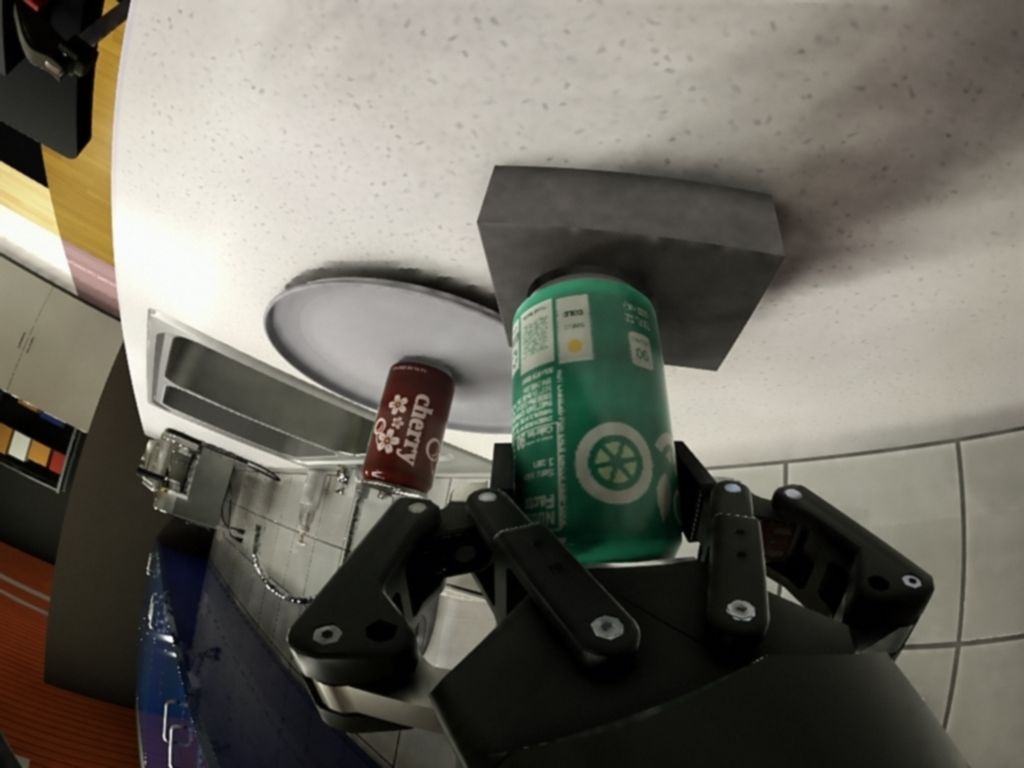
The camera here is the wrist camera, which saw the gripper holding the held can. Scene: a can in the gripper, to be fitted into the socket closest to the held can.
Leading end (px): [583, 306]
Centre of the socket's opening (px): [591, 306]
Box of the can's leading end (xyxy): [525, 271, 640, 335]
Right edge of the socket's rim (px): [656, 315]
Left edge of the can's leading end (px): [525, 308]
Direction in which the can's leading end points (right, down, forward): [0.01, -0.91, 0.41]
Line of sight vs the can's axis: 56°
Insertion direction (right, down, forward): [0.18, -0.91, 0.38]
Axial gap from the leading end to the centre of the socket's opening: 9.0 mm
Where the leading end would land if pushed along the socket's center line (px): [585, 288]
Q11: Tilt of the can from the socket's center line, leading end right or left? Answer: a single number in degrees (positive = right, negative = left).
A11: -10
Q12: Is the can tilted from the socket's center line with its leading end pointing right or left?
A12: Left
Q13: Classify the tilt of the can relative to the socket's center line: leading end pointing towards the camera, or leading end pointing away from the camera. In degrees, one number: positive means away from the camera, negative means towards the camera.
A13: 1
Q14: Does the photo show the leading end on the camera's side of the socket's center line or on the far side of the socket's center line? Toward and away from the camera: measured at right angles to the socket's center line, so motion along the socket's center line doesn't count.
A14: Camera's side
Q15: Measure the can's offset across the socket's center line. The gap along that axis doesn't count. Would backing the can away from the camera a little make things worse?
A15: No
